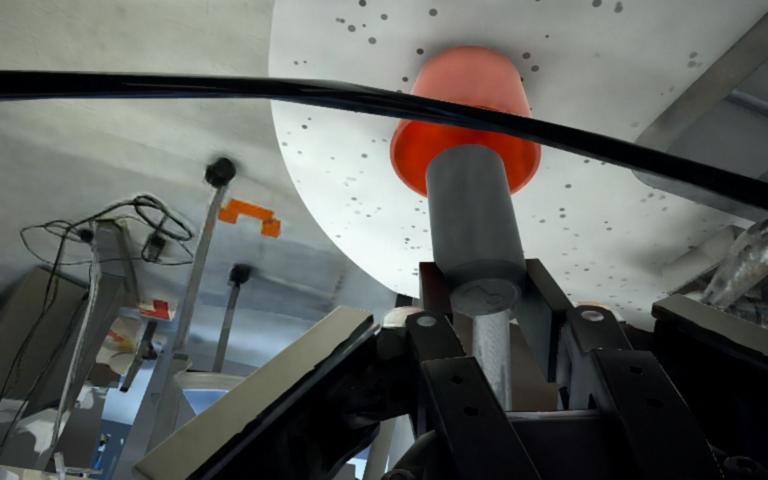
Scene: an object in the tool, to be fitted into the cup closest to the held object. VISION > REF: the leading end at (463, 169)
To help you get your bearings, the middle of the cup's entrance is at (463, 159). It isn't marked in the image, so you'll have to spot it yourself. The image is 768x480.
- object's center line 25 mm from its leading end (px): (472, 223)
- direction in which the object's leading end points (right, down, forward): [-0.02, -0.80, 0.59]
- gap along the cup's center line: 12.1 mm
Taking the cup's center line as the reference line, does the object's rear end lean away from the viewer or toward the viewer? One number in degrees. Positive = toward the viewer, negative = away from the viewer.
1
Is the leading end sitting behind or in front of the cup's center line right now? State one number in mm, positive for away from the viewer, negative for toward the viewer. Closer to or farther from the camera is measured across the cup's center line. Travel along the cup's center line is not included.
-7.8
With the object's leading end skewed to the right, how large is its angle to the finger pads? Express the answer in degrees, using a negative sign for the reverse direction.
0
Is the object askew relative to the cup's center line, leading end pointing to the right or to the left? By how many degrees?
9° left
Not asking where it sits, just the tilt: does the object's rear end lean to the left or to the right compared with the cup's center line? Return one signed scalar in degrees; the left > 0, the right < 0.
-9
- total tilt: 9°
